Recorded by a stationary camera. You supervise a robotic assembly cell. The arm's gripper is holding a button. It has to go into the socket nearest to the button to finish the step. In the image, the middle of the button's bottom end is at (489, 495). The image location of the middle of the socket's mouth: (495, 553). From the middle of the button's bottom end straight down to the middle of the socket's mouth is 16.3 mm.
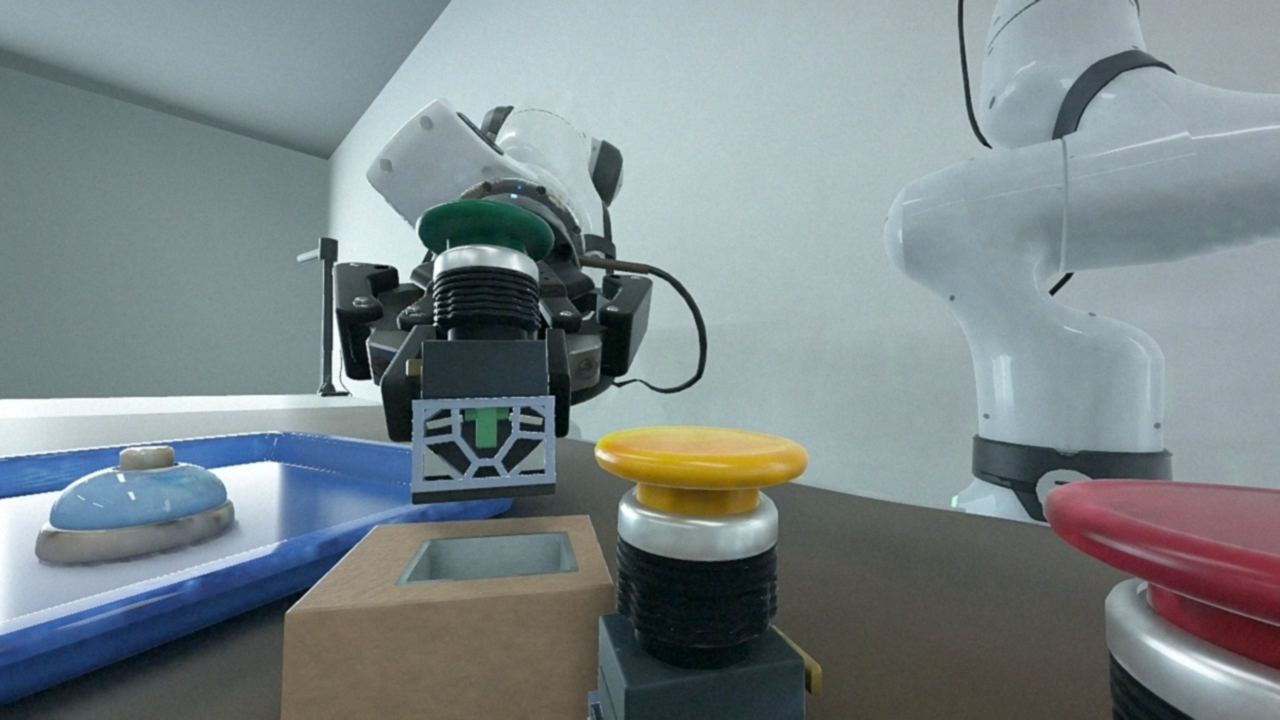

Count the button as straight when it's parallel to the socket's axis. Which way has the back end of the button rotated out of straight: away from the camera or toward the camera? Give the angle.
Away from the camera, 8°

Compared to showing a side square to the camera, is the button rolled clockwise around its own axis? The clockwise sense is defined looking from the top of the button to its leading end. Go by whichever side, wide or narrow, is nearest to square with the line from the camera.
Yes

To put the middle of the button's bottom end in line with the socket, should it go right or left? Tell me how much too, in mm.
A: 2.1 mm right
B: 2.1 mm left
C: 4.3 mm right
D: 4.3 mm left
A

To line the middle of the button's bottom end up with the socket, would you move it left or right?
Right

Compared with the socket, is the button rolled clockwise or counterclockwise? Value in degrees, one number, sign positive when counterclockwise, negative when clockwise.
+1

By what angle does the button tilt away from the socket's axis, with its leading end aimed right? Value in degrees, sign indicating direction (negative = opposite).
+1
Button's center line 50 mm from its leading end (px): (490, 319)
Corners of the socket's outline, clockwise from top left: (431, 540), (563, 532), (570, 569), (405, 582)
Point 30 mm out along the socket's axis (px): (498, 445)
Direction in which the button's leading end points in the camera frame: [0.04, 0.99, -0.16]
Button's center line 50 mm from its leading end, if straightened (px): (494, 315)
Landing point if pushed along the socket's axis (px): (487, 554)
